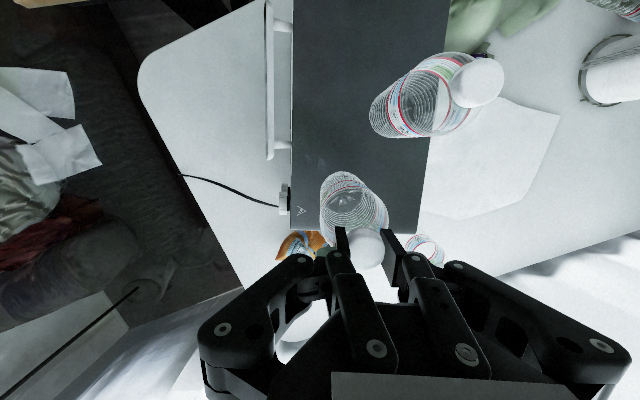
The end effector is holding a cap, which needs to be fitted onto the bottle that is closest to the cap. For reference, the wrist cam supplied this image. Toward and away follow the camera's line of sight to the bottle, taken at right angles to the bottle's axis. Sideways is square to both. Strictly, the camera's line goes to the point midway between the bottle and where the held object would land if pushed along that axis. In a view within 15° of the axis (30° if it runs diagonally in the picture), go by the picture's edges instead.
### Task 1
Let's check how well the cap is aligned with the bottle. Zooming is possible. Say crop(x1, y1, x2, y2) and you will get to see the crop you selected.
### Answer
crop(320, 190, 420, 290)
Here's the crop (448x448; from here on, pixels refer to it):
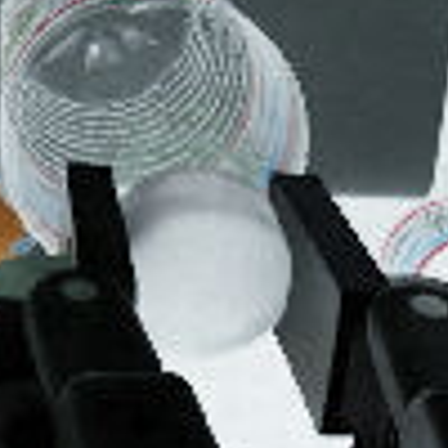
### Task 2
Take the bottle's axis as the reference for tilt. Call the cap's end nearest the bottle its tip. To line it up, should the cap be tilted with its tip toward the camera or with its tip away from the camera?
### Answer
Tilt it 9° with its tip away from the camera.
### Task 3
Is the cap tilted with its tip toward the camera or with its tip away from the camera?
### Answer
It's tilted 9° with its tip toward the camera.
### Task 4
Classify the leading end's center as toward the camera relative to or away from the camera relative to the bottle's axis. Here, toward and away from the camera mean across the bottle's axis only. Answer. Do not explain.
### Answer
Toward
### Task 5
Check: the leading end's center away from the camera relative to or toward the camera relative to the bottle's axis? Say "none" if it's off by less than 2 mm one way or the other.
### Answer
Toward
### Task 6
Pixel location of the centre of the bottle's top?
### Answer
(179, 210)
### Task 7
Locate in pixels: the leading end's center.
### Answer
(189, 243)
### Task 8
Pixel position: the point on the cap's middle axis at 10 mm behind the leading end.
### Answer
(200, 283)
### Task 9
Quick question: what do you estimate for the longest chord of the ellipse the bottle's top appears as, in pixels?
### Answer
165 px
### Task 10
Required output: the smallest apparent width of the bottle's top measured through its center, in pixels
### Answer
149 px
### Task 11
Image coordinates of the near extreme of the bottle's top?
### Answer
(151, 137)
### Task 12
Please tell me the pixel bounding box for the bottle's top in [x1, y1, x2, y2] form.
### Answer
[97, 132, 261, 285]
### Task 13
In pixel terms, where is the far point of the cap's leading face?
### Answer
(216, 311)
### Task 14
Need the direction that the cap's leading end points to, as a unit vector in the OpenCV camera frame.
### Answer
[0.01, -0.40, 0.92]
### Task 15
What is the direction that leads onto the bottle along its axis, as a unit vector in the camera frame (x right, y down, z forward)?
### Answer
[0.01, -0.24, 0.97]
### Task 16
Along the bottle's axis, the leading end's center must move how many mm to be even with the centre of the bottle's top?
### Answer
20.4 mm
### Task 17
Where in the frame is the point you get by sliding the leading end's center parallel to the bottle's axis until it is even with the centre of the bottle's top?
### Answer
(170, 193)
